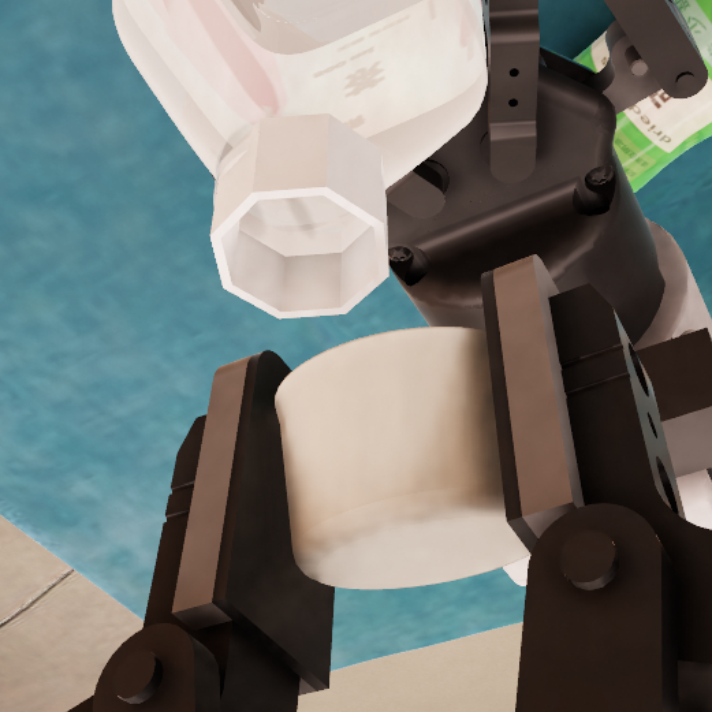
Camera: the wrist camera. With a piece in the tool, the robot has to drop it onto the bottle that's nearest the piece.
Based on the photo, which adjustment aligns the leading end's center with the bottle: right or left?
Left
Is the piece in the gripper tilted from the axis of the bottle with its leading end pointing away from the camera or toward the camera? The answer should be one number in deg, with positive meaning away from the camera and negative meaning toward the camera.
-16
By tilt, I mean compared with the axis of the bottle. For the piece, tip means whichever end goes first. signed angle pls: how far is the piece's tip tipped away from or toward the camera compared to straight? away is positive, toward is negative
-16°
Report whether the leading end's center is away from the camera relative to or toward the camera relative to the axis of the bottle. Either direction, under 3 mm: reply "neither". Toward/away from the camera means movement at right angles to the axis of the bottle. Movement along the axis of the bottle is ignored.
neither
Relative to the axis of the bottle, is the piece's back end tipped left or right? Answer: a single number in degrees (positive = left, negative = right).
-7
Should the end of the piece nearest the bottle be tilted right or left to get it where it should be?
right
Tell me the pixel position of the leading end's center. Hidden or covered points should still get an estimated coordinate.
(404, 387)
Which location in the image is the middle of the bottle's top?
(301, 257)
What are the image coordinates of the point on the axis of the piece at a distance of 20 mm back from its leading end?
(429, 543)
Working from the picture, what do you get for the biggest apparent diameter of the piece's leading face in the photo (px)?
260 px
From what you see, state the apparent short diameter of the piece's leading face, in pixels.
105 px
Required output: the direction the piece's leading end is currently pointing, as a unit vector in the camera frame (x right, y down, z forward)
[-0.15, -0.86, 0.49]
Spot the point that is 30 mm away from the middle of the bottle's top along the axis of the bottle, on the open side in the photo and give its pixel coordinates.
(292, 419)
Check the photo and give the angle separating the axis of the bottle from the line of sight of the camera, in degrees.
42°
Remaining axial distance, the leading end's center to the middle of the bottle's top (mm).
27 mm
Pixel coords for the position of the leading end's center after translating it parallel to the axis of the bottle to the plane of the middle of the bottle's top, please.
(397, 245)
